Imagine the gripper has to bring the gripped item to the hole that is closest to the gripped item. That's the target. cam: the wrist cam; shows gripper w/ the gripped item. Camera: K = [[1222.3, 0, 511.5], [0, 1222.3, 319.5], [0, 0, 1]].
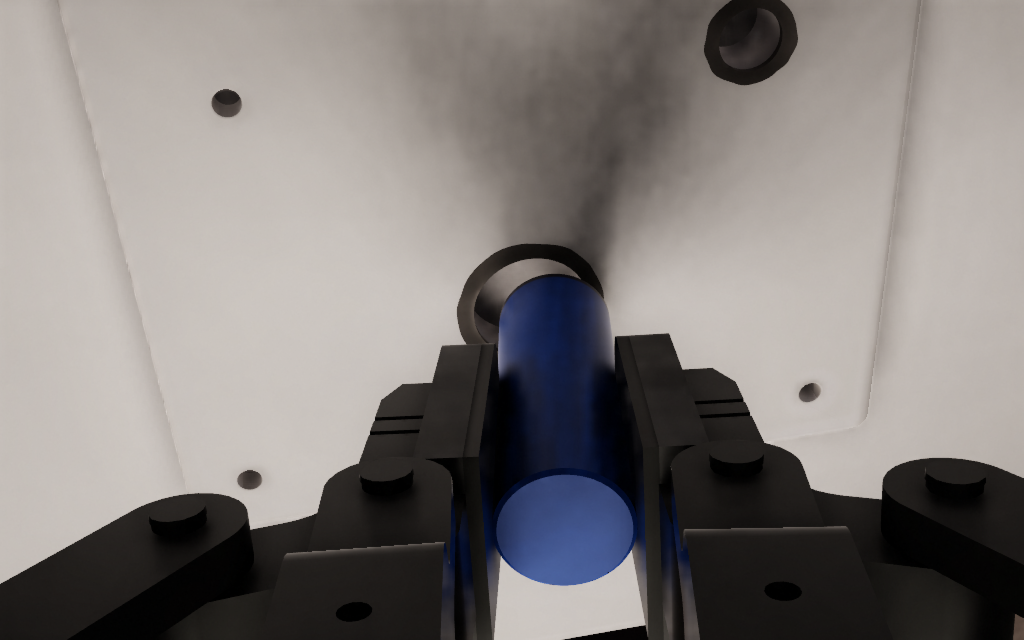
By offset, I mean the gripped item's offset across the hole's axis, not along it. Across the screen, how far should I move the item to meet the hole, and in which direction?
2.5 mm to the left
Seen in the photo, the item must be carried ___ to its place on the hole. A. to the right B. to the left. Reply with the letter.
B
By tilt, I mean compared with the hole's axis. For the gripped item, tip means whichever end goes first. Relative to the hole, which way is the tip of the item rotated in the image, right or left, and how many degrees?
Right, 8.5 degrees
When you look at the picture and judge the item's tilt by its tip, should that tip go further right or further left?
The tip should go further left.
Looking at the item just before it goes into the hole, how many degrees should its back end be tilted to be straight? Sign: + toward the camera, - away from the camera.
-8.0°
